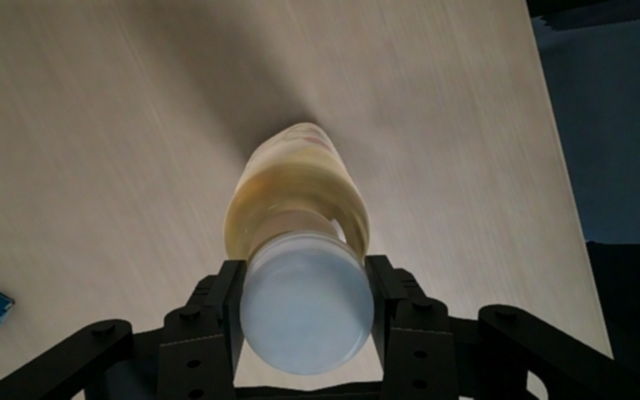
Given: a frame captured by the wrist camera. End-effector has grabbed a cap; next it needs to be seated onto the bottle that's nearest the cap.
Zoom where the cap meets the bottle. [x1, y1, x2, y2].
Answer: [210, 170, 420, 380]
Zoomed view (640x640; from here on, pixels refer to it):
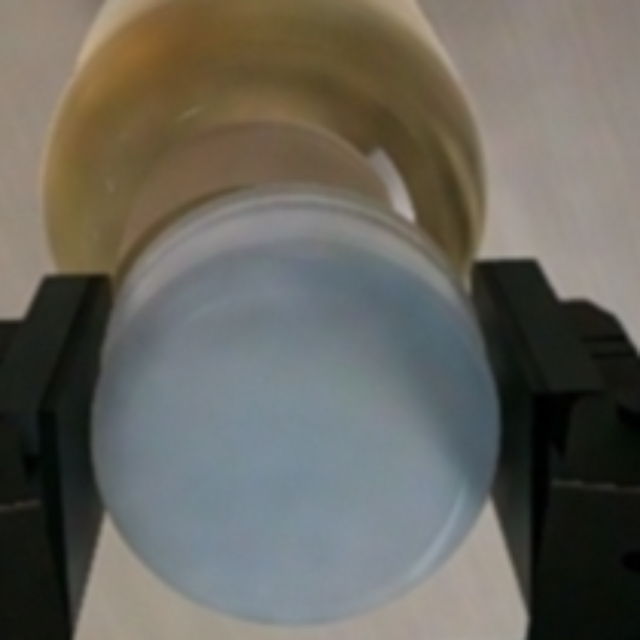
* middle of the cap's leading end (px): (293, 364)
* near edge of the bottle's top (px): (261, 183)
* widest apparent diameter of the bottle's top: 318 px
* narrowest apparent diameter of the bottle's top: 289 px
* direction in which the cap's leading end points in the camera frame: [-0.05, -0.19, 0.98]
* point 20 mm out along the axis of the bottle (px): (257, 424)
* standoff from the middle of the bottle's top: 4.1 mm
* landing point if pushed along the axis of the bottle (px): (293, 348)
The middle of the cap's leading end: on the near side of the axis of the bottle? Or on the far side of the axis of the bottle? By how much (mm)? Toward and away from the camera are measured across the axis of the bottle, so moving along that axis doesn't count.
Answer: 1.7 mm to the far side
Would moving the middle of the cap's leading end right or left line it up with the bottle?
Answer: left
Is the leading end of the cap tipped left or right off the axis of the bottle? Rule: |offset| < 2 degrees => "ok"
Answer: ok
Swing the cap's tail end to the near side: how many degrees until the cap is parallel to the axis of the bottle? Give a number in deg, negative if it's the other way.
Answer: -5
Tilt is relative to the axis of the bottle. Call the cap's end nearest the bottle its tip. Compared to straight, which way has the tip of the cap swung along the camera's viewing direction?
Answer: Away from the camera
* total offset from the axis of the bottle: 4.0 mm
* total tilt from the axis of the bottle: 5 degrees
